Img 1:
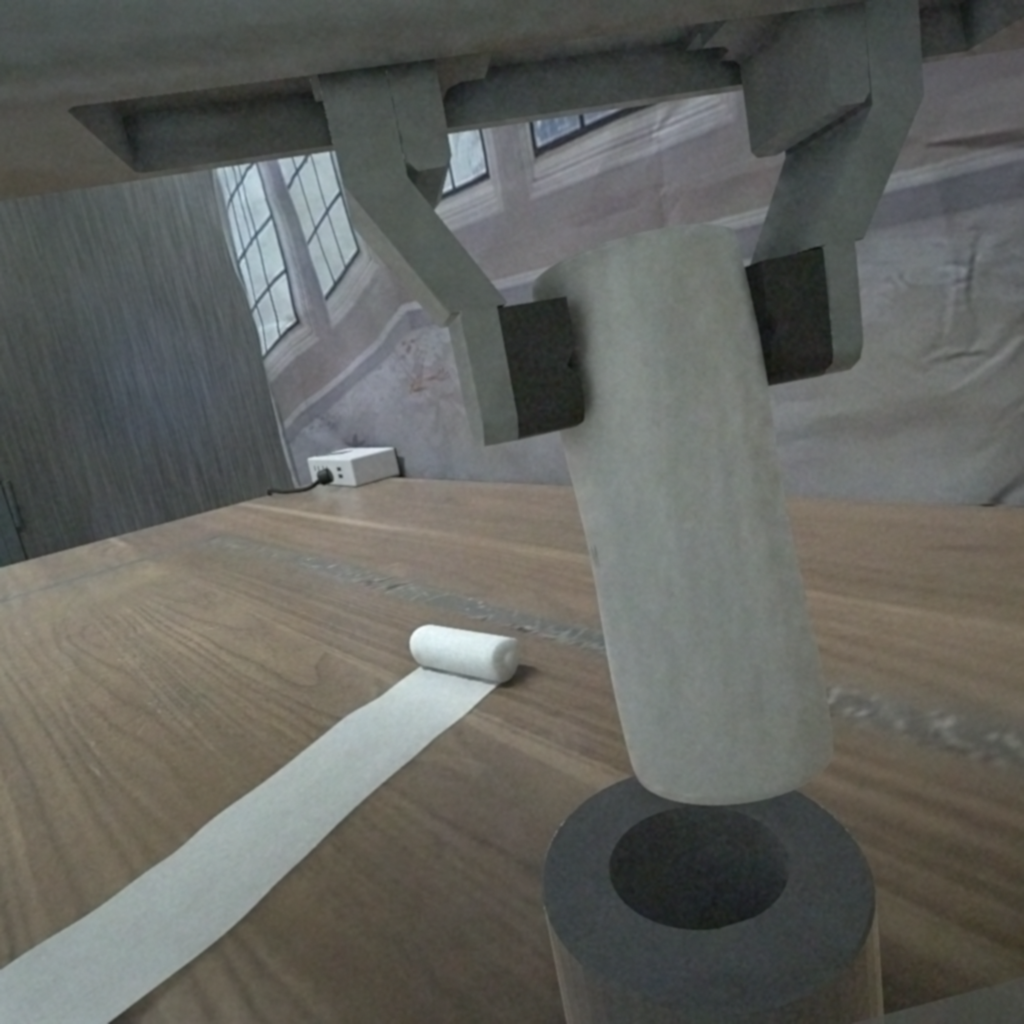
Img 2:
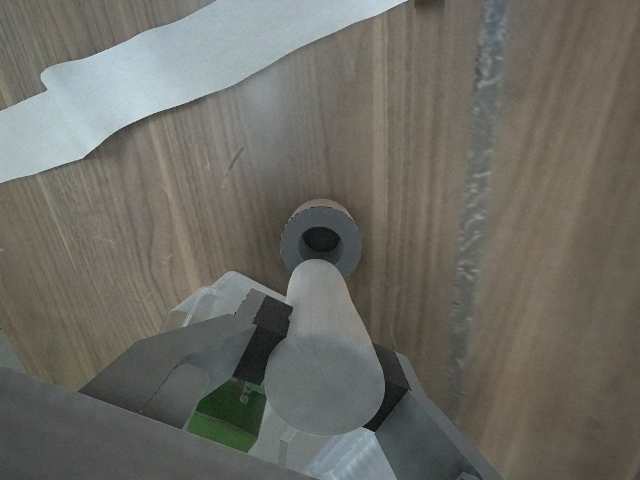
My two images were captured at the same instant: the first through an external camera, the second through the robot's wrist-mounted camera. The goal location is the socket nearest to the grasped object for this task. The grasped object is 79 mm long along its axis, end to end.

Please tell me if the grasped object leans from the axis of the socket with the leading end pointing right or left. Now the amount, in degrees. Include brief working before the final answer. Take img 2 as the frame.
Leading end at [317, 282]
50 mm back along its center line: [320, 326]
If it were straight, that would be at [313, 343]
The difference has a component of 6.3 px right
At about 2.64 px/mm, that's 6.3 / 2.64 = 2.4 mm
Its back end leans asin(2.4 / 50) = 3° that way, so its leading end points left
Answer: 3° left
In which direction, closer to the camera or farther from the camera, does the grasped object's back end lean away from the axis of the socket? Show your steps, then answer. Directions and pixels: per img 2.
If it were straight, the grasped object would be seen about 28° from end-on
It's seen about 19° from end-on
Its back end leans 28 - 19 = 9° closer to the camera, so its leading end points farther from the camera
Answer: Closer
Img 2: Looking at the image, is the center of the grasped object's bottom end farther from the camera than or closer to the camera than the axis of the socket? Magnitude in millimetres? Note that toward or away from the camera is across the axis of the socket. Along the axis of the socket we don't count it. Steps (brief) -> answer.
Img 2: leading end at [317, 282], socket at [320, 247]
Img 1: leading end at [731, 758], socket at [696, 861]
Let g be the gap along the axis, d the offset away from img 2's camera, and s the offset to the right in img 2
s ≈ -1.6 mm
In img 2 it looks 20.6 mm out along the axis: 0.32 g + 0.95 d + 0.01 s = 20.6
In img 1 it looks 14.4 mm out along the axis: 0.75 g - 0.47 d + 0.46 s = 14.4
Solving: g = 27.9 mm, d = 12.3 mm
Answer: 12.3 mm farther
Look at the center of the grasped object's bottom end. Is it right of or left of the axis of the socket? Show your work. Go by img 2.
Leading end at [317, 282], socket at [320, 247]
Gap along the axis ≈ 27.8 mm
Pushed straight in, it lands at [318, 263]
Its miss has a component of 2.2 px left
Scale that way ≈ 1.41 px/mm
Offset = 2.2 / 1.41 = 1.6 mm
Answer: Left
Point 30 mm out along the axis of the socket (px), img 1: [677, 715]
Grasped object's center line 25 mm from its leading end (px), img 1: [700, 606]
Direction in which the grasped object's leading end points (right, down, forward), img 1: [0.21, 0.97, 0.08]
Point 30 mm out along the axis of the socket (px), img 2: [320, 264]
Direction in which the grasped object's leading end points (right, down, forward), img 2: [-0.04, -0.15, 0.99]
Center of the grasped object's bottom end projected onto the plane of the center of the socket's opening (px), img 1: [747, 903]
